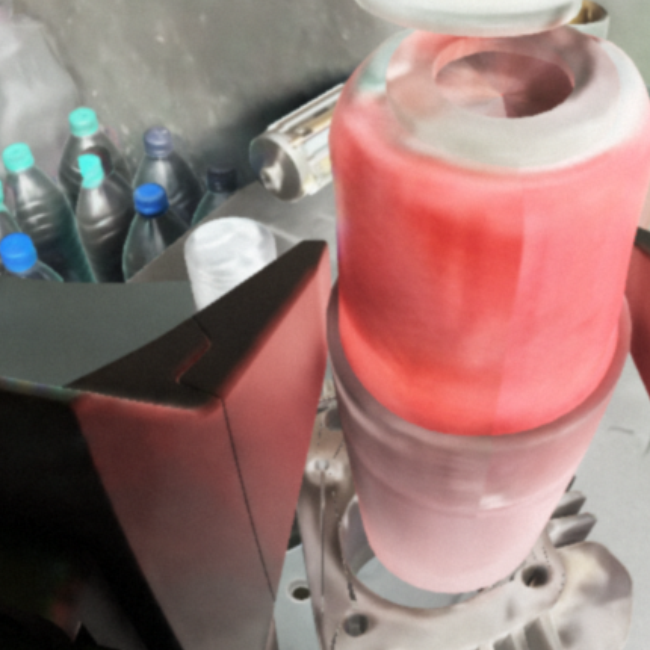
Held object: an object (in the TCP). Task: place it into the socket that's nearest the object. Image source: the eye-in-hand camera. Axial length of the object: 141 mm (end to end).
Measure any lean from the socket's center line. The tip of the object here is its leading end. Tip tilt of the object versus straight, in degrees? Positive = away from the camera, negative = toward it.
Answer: +5.8°
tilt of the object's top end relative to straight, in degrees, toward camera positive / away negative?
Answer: +5.8°
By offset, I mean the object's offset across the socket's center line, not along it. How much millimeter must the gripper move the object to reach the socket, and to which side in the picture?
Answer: 6 mm to the left
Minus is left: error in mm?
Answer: 6 mm
